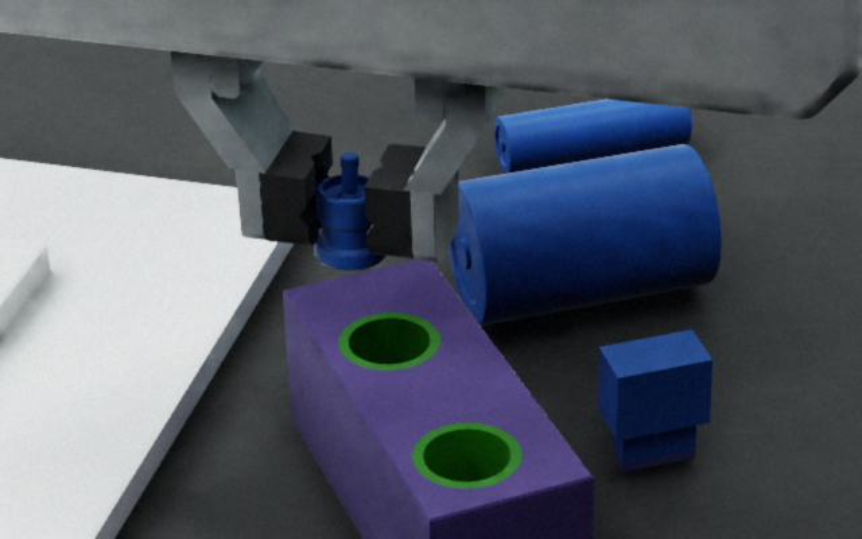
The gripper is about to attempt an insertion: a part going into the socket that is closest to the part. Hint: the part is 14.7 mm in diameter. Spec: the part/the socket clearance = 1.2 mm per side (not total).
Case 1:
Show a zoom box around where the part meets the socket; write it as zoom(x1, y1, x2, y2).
zoom(220, 130, 560, 470)
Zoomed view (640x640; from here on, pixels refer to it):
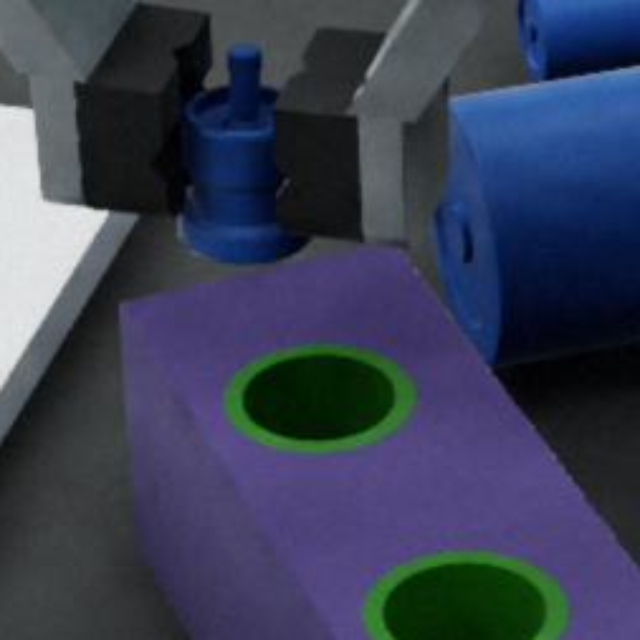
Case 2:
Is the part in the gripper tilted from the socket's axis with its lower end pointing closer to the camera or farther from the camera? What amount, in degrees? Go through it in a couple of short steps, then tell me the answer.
If it were straight, the part would be seen about 58° from end-on
It's seen about 63° from end-on
Its top leans 63 - 58 = 5° farther from the camera, so its lower end points closer to the camera
Answer: closer, 5°
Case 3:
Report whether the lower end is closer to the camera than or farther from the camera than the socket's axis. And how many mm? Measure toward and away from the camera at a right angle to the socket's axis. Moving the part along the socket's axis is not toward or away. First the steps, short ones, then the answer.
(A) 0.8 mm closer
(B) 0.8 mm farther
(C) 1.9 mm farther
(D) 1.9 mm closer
Lower end at (246, 235), socket at (318, 397)
Gap along the axis ≈ 23.0 mm
Pushed straight in, it lands at (254, 409)
Its miss has a component of 9.8 px closer to the camera
Scale that way ≈ 5.08 px/mm
Offset = 9.8 / 5.08 = 1.9 mm
Answer: D
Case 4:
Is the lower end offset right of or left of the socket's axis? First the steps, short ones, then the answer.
Lower end at (246, 235), socket at (318, 397)
Gap along the axis ≈ 23.0 mm
Pushed straight in, it lands at (254, 409)
Its miss has a component of 64.6 px left
Scale that way ≈ 8.97 px/mm
Offset = 64.6 / 8.97 = 7.2 mm
Answer: left
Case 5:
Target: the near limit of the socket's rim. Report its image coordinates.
(321, 441)
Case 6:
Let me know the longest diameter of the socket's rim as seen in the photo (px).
154 px
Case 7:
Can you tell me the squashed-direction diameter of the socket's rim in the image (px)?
86 px
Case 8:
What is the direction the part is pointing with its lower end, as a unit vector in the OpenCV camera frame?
[0.00, 0.89, 0.46]
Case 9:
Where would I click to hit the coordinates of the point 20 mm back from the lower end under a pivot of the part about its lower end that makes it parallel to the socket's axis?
(238, 76)
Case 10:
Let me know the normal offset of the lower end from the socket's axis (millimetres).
7.5 mm
